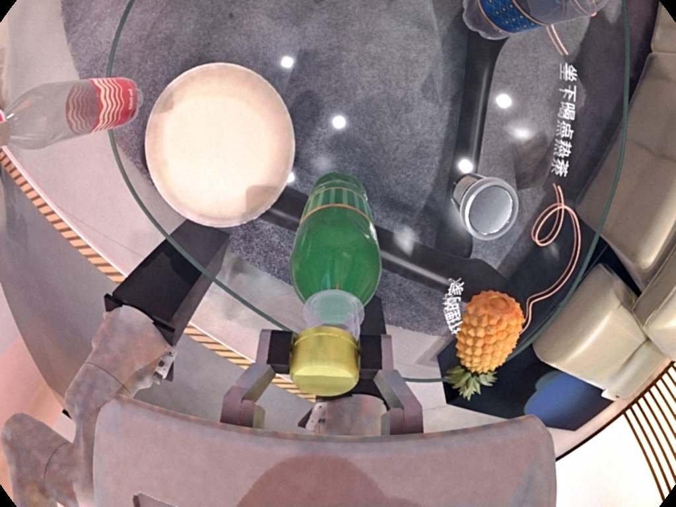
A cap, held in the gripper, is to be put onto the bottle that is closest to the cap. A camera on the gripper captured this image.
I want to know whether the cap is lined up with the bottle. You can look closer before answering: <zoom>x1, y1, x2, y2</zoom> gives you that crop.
<zoom>250, 280, 380, 410</zoom>
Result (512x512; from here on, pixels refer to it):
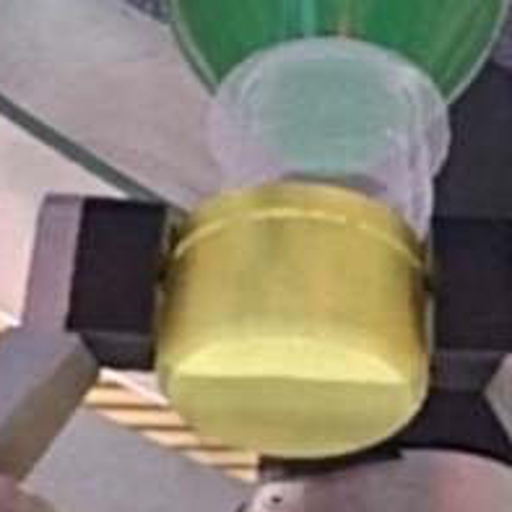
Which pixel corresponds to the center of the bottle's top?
x=324, y=228
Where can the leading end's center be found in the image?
x=297, y=266
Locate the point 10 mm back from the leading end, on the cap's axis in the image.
x=293, y=334
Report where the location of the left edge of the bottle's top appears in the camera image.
x=222, y=223
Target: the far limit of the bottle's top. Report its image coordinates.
x=321, y=293
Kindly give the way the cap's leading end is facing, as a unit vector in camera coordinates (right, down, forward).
[0.02, -0.56, 0.83]
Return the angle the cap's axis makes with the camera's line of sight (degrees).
53.1
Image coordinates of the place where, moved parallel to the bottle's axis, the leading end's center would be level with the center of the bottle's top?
x=299, y=229
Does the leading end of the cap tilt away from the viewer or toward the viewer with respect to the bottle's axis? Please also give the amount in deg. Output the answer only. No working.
4.1 degrees toward
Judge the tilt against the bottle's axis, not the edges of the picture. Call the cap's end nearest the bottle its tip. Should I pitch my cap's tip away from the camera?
Yes.
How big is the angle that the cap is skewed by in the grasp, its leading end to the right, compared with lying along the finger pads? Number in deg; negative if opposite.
-0.1
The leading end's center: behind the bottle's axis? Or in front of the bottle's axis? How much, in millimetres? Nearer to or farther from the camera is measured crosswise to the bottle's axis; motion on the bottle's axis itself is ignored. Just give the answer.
0.3 mm behind
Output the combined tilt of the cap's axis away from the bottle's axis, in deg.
4.1
